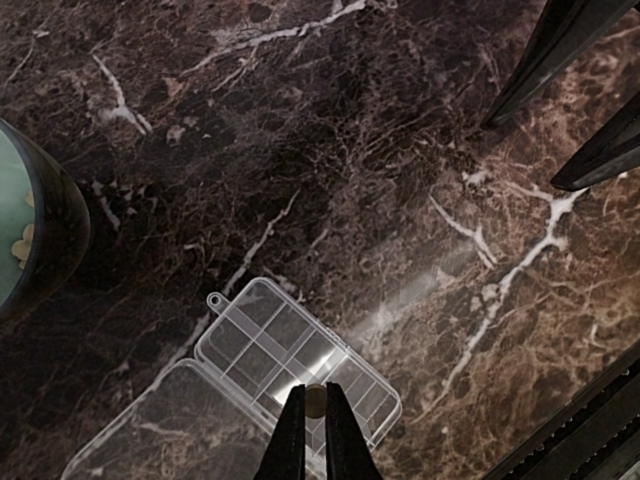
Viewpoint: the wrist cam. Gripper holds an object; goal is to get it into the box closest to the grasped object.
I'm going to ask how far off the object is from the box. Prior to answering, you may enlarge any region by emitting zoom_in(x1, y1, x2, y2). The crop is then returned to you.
zoom_in(240, 300, 400, 460)
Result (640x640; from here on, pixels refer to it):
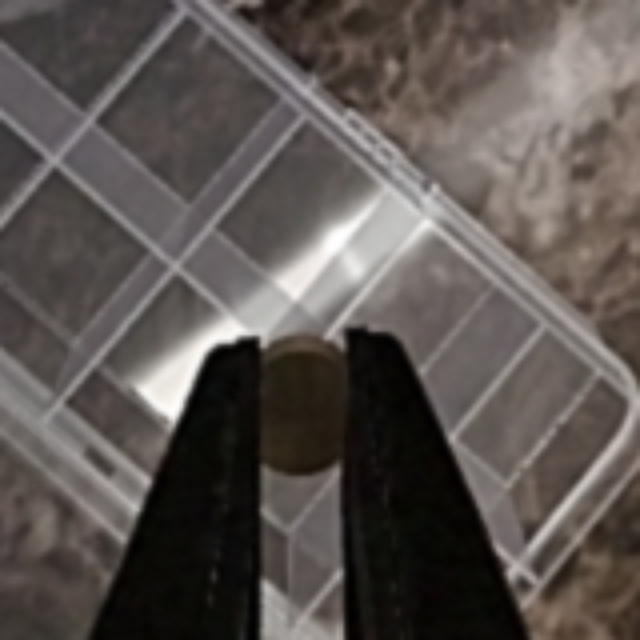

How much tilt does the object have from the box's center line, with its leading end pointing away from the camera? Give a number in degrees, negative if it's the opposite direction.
0

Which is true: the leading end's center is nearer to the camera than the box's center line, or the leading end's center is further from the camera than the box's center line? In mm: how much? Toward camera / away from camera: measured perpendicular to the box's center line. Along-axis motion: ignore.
nearer, 10 mm

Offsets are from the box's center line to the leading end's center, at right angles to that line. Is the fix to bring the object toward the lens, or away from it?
Away from the lens, 10 mm.

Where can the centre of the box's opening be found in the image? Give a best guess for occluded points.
(300, 242)

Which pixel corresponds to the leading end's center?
(300, 384)

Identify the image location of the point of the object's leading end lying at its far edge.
(301, 444)

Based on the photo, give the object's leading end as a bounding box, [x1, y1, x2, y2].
[242, 325, 358, 444]

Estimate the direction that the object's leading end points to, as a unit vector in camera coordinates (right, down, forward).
[-0.03, 0.04, 1.00]

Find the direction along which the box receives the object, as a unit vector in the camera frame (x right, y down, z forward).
[-0.03, 0.04, 1.00]

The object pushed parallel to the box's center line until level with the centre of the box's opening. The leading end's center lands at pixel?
(298, 179)

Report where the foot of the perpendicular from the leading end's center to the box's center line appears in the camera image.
(304, 482)

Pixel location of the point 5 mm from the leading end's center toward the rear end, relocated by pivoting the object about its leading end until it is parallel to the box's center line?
(300, 418)
